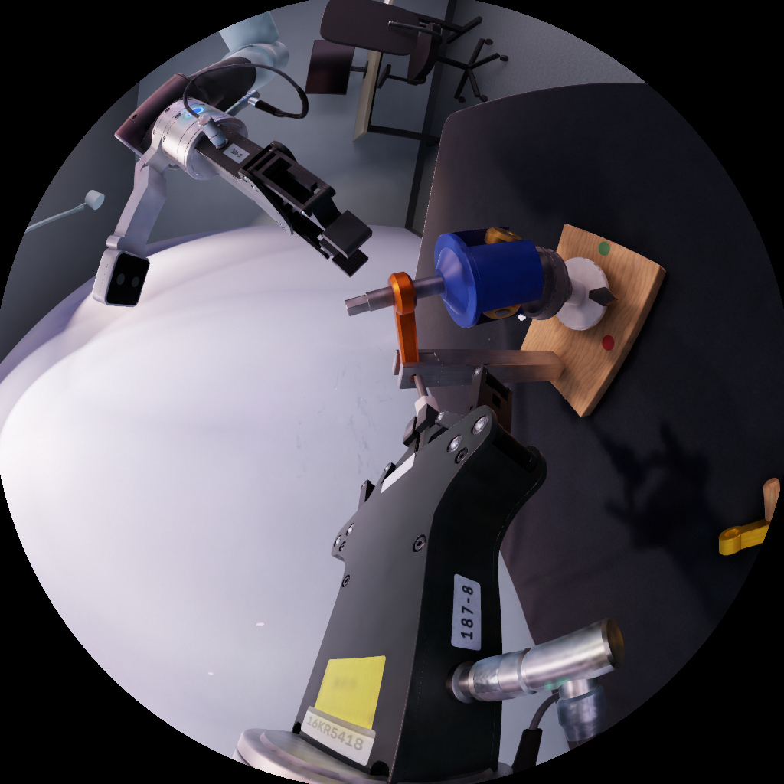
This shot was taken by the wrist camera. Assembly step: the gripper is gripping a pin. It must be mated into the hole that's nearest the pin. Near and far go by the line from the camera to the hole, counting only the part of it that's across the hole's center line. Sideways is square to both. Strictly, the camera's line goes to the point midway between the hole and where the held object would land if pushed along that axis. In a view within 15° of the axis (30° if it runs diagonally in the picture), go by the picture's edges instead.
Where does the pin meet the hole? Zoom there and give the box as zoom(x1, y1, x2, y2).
zoom(380, 350, 480, 450)
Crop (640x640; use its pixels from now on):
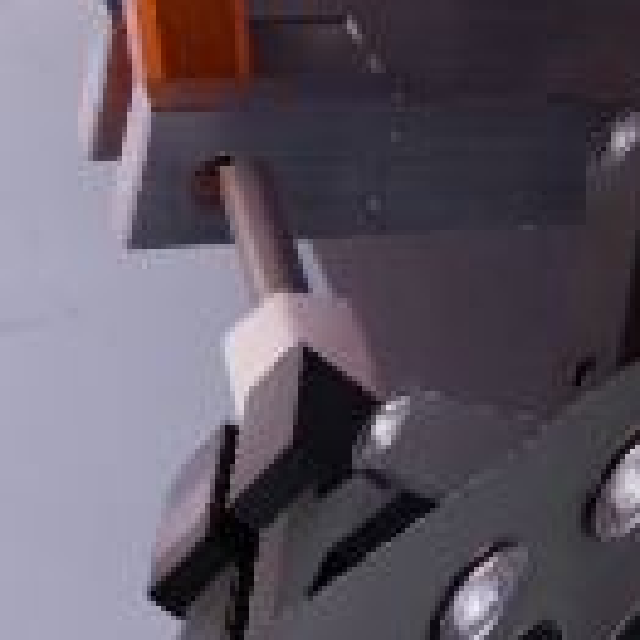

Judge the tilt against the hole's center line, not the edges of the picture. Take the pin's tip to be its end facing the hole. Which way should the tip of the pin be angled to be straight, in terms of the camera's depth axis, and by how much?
Toward the camera, 8°

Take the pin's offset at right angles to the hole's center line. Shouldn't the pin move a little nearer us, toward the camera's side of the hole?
No

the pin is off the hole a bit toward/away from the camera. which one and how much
toward, 2.9 mm

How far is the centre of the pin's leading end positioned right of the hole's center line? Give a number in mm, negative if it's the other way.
2.5

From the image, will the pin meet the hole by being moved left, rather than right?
Yes

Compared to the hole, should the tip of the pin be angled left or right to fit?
Left.
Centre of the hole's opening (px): (221, 179)
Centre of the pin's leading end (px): (245, 176)
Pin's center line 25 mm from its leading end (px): (287, 322)
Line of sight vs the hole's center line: 43°
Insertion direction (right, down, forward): [-0.23, -0.66, 0.72]
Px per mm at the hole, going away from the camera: 6.6
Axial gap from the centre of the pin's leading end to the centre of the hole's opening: 4.2 mm
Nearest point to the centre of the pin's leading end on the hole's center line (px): (233, 203)
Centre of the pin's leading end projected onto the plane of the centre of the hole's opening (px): (233, 152)
